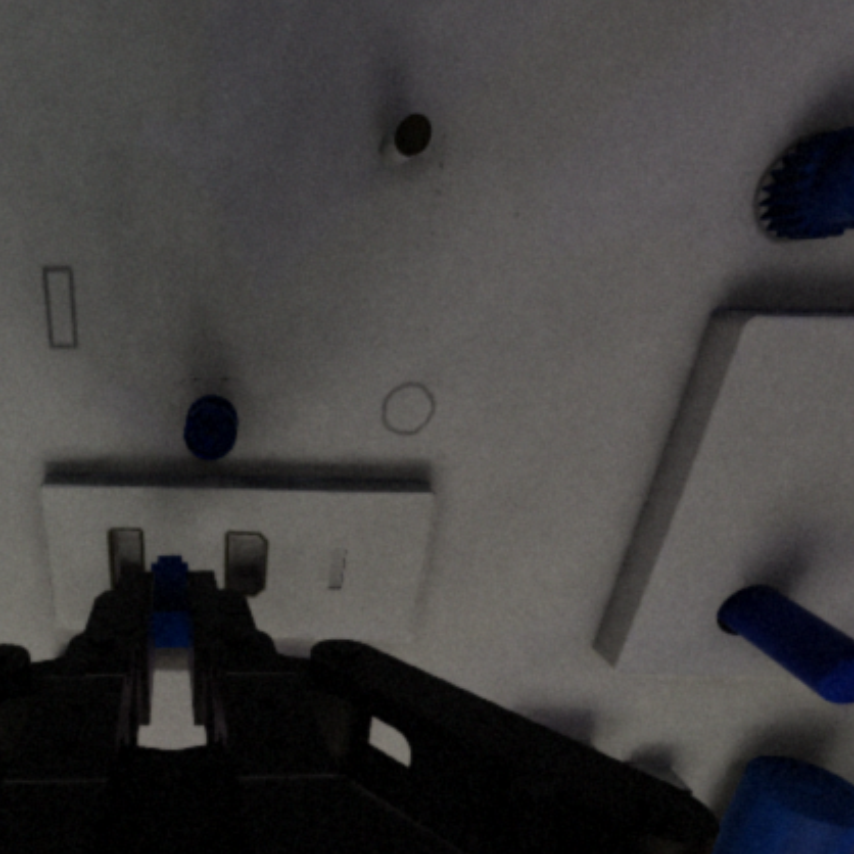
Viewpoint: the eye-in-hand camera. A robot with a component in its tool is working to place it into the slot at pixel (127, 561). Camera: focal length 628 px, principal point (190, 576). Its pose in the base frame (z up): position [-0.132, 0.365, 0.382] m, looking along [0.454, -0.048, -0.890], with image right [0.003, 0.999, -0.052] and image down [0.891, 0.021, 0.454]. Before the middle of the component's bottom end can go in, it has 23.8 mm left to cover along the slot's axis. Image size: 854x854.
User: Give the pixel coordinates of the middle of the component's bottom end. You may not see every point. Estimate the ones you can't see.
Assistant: (171, 585)

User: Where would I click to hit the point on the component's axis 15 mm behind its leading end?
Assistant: (172, 609)

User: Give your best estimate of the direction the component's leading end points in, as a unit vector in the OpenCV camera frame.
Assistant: [-0.04, -0.39, 0.92]

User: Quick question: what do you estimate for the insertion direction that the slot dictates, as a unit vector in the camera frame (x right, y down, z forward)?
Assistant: [0.05, -0.45, 0.89]

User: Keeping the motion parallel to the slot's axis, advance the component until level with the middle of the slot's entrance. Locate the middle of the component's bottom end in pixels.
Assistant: (177, 549)

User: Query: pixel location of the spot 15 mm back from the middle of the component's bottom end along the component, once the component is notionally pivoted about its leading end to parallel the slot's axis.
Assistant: (167, 613)

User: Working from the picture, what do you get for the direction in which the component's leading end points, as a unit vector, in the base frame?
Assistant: [0.07, -0.09, -0.99]

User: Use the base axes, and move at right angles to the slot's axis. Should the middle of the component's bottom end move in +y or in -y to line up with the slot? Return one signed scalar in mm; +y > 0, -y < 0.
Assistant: -15.9

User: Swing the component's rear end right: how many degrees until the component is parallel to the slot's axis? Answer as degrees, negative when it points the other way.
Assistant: -4

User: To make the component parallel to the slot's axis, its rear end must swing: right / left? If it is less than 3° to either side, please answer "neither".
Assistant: left

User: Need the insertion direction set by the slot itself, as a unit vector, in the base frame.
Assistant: [0.00, 0.00, -1.00]

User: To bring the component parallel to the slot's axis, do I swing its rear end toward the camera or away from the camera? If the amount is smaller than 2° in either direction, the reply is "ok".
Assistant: away

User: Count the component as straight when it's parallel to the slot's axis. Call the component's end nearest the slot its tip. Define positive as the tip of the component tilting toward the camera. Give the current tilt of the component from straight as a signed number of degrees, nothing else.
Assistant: -5

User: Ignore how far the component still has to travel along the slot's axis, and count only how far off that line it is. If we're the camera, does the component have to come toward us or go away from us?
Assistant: away from us

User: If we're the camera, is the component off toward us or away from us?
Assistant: toward us

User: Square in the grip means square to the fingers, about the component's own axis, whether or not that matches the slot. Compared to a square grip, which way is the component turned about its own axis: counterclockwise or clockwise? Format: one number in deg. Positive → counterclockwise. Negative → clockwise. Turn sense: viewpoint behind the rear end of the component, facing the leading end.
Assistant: 3

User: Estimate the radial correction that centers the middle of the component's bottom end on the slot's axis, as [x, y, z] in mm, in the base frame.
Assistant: [4.4, -15.9, 0.0]
